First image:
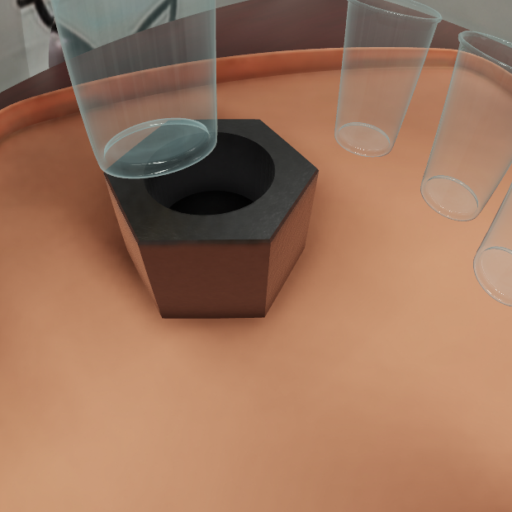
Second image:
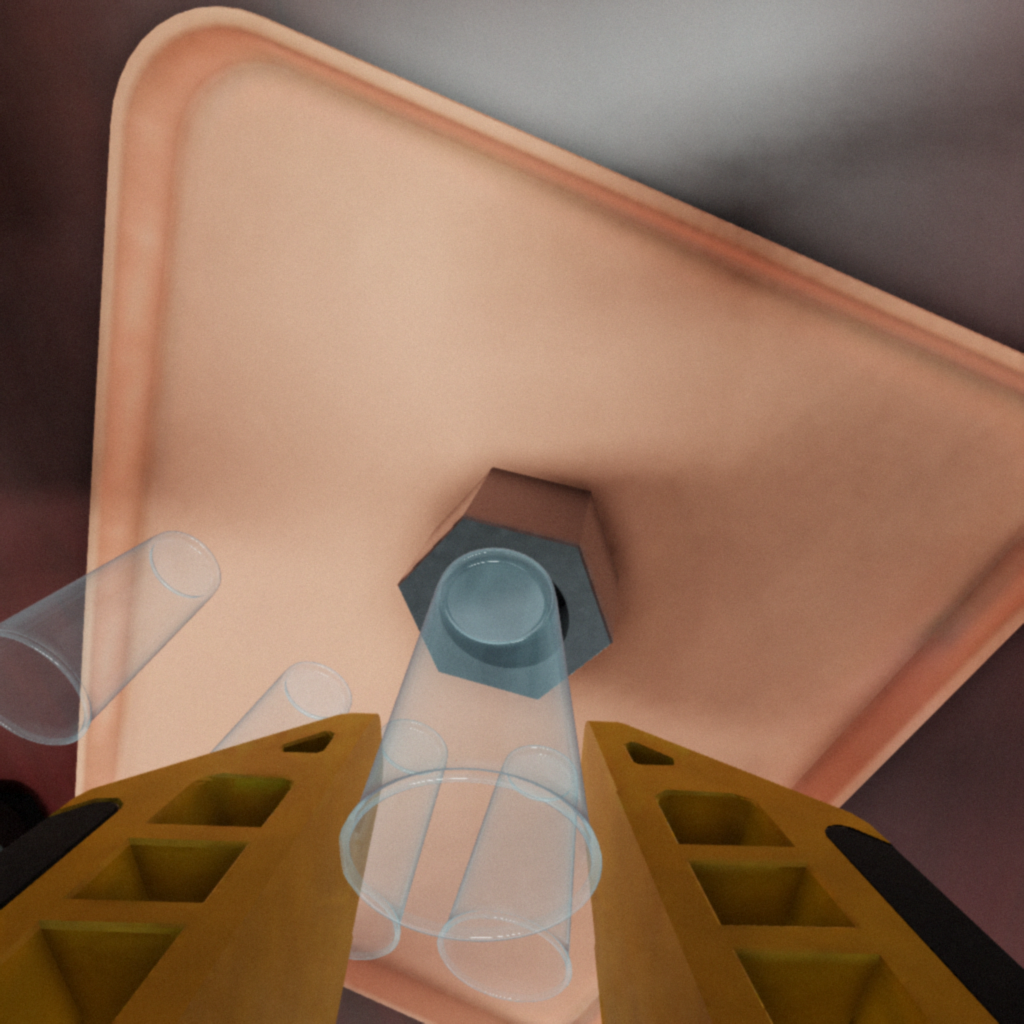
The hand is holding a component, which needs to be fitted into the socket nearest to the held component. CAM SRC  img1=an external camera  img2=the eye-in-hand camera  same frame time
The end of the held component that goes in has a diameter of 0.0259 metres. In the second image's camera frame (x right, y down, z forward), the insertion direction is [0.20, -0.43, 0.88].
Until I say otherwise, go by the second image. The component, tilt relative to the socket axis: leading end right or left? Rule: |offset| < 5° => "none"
left

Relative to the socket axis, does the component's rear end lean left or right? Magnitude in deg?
right, 9°

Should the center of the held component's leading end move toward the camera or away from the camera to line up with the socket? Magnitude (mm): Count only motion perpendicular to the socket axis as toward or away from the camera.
away, 10.9 mm

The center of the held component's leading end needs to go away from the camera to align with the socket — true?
yes
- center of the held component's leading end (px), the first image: (156, 146)
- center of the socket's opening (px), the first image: (208, 168)
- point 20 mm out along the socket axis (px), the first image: (204, 85)
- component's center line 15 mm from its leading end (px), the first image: (144, 71)
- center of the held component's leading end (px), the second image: (496, 598)
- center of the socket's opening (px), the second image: (502, 614)
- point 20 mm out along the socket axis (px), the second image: (480, 674)
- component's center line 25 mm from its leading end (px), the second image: (487, 689)
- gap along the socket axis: 10.5 mm
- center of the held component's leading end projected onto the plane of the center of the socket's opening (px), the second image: (507, 571)
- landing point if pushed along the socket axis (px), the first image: (163, 187)

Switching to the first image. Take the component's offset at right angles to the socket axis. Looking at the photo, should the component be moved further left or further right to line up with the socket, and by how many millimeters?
Further right, 10.1 mm

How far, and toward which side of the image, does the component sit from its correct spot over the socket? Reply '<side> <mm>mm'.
left 10.1mm

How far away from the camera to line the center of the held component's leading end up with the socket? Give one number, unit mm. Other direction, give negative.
4.8
